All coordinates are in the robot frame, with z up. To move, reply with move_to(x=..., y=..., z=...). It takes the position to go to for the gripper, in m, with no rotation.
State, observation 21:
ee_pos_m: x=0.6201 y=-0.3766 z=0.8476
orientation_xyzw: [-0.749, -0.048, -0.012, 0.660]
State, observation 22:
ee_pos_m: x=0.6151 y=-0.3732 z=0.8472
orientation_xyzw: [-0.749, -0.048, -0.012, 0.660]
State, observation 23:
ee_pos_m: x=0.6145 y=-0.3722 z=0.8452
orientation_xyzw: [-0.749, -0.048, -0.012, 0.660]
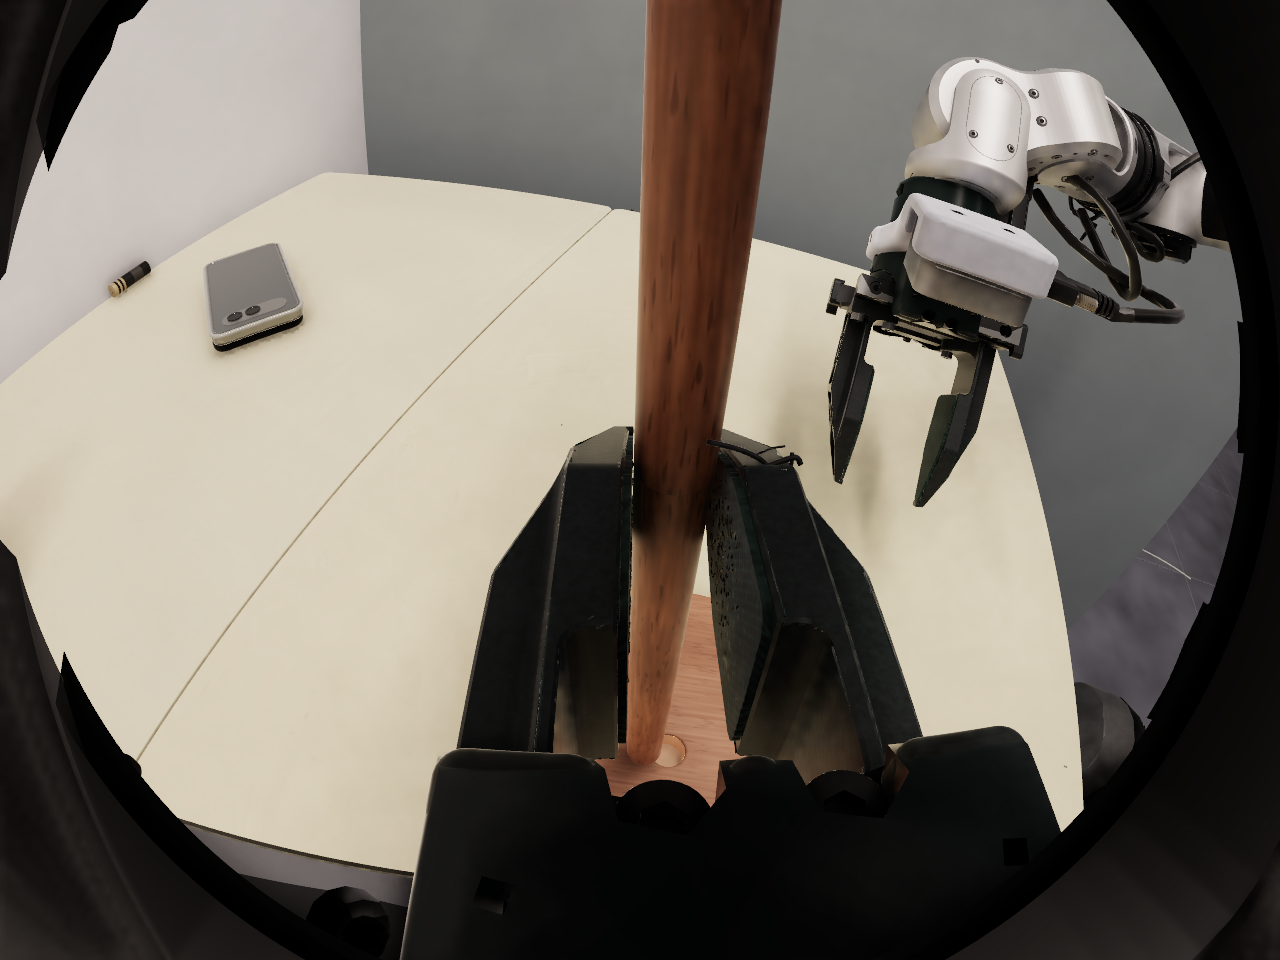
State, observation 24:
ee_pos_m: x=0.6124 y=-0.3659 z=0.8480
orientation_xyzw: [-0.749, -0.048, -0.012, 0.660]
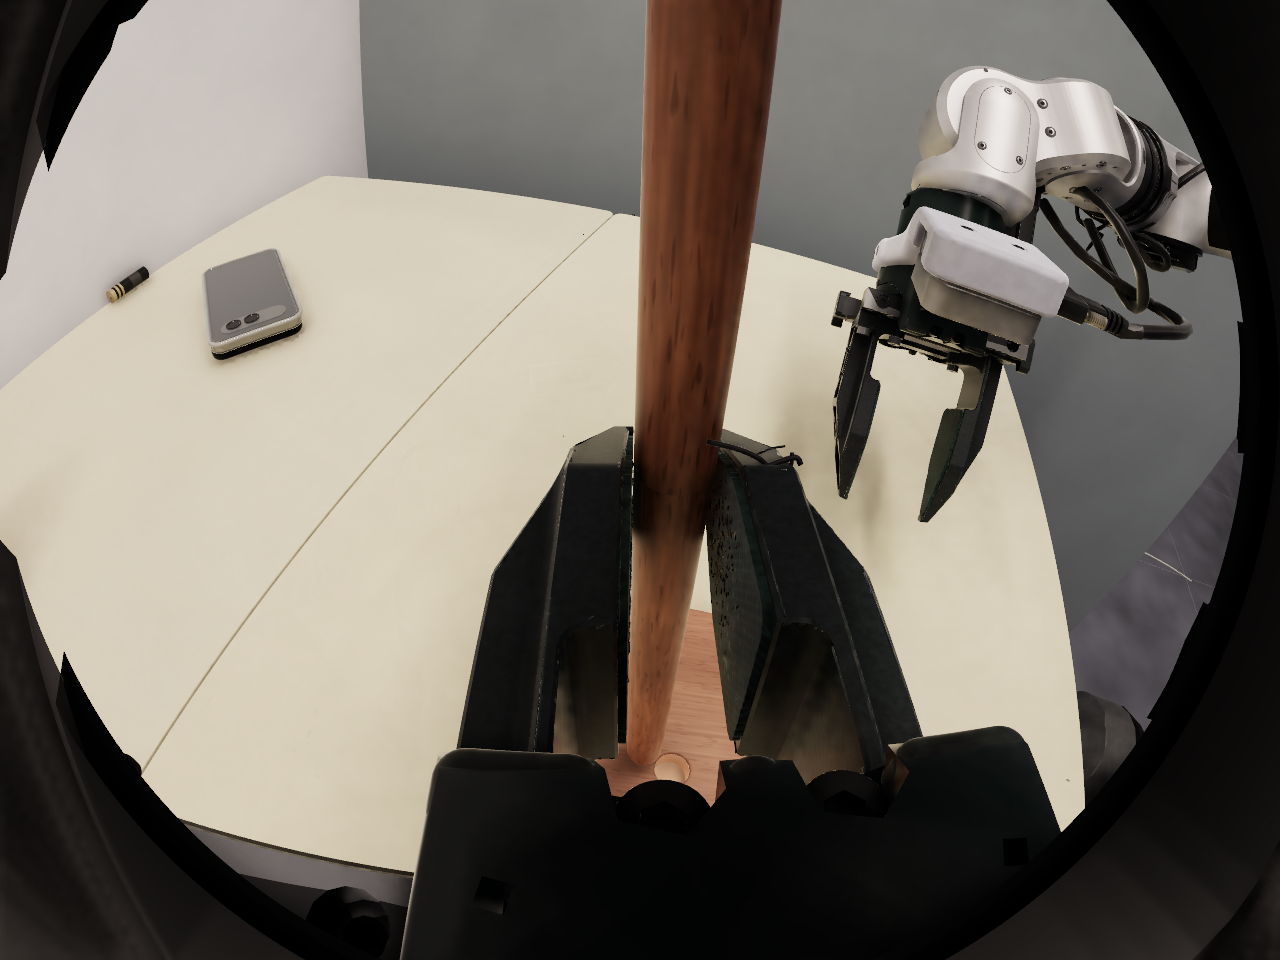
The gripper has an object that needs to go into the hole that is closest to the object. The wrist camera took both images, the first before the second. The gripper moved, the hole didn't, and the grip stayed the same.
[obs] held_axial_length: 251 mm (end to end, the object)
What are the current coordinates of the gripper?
x=0.6124 y=-0.3659 z=0.8480
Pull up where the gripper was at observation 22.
x=0.6151 y=-0.3732 z=0.8472
